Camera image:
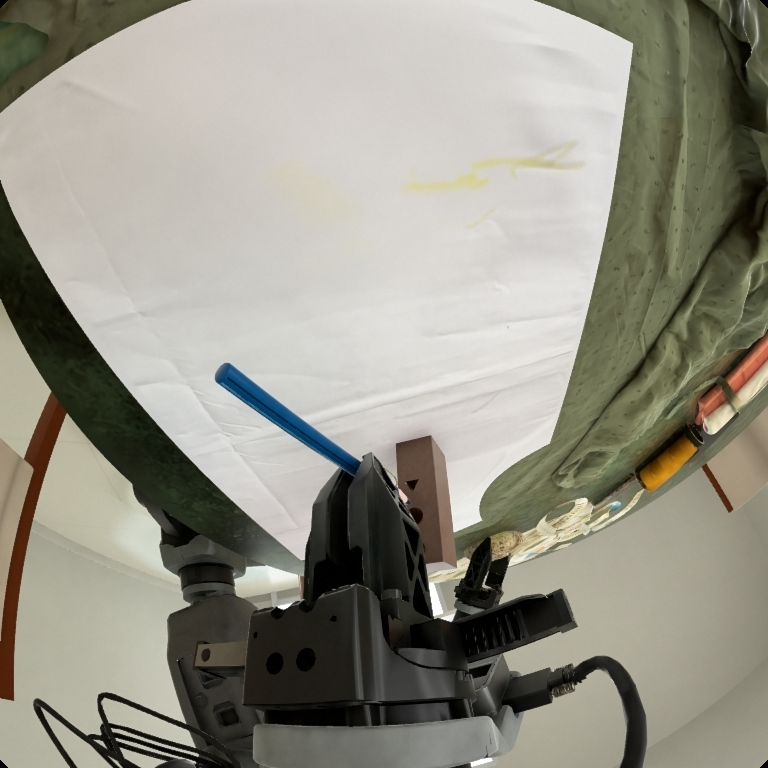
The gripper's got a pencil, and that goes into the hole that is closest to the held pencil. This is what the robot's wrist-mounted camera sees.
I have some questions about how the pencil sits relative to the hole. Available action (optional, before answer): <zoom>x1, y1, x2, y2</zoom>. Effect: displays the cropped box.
<zoom>370, 450, 470, 550</zoom>
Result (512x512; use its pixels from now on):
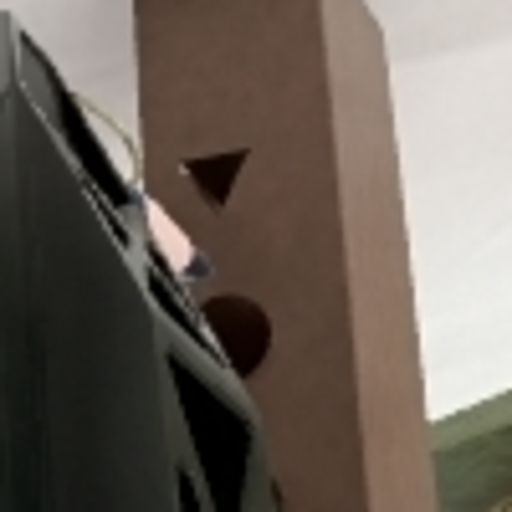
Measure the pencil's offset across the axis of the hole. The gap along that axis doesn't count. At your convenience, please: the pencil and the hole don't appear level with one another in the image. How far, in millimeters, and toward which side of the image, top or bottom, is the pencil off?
Toward the top, 3 mm
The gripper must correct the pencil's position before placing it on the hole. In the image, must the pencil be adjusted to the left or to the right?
To the left
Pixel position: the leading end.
(205, 273)
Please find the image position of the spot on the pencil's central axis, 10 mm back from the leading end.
(165, 248)
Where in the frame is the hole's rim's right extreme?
(271, 332)
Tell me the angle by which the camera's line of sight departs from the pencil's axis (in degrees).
29°
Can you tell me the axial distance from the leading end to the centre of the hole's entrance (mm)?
14 mm
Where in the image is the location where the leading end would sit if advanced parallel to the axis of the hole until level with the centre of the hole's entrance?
(247, 308)
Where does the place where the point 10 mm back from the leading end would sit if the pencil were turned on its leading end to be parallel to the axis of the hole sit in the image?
(172, 246)
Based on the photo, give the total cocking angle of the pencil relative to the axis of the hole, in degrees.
4°
